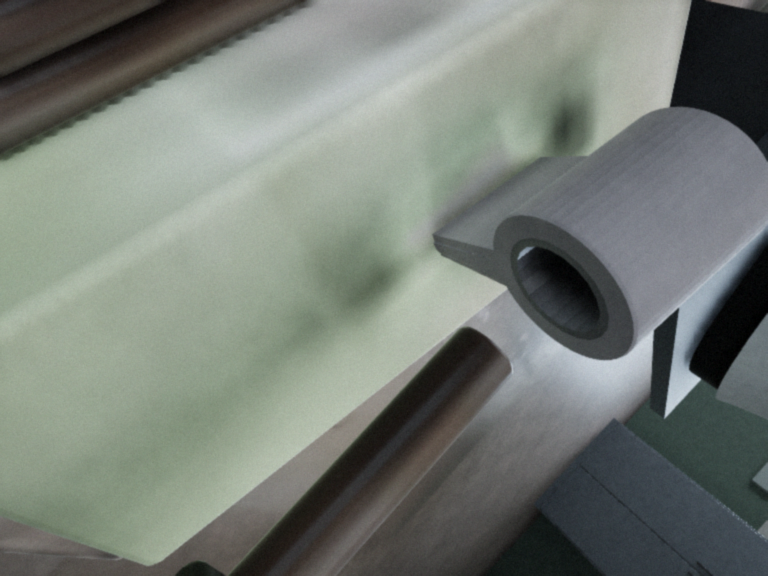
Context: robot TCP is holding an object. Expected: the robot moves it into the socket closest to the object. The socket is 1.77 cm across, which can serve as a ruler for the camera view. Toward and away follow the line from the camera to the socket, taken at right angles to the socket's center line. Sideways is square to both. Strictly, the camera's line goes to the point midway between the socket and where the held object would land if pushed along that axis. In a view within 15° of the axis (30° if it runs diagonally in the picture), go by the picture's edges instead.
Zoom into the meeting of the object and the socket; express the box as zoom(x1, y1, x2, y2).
zoom(280, 110, 740, 570)
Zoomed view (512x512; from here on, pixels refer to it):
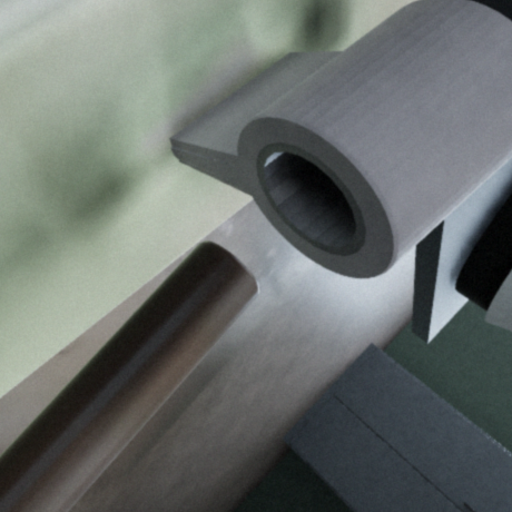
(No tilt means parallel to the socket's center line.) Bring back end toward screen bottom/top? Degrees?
Toward screen top, 8°
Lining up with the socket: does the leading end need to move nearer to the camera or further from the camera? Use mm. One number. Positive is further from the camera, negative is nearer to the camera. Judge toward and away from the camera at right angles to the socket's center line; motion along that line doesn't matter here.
-6
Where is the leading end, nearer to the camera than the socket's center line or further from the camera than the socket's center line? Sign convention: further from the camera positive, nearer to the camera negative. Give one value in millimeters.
6
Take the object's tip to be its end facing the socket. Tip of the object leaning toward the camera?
Yes
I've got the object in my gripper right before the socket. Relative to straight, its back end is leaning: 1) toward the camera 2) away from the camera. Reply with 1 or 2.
2
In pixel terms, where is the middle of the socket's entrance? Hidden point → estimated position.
(307, 200)
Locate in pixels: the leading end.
(232, 265)
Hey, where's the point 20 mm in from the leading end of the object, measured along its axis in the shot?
(145, 359)
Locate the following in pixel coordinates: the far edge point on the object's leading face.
(224, 270)
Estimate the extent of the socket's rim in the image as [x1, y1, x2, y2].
[264, 151, 355, 247]
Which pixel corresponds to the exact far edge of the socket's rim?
(286, 217)
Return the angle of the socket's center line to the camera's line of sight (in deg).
60 degrees
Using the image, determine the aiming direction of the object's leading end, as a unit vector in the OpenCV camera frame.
[0.69, -0.69, 0.22]
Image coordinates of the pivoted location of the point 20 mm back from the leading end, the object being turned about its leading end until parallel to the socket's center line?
(134, 345)
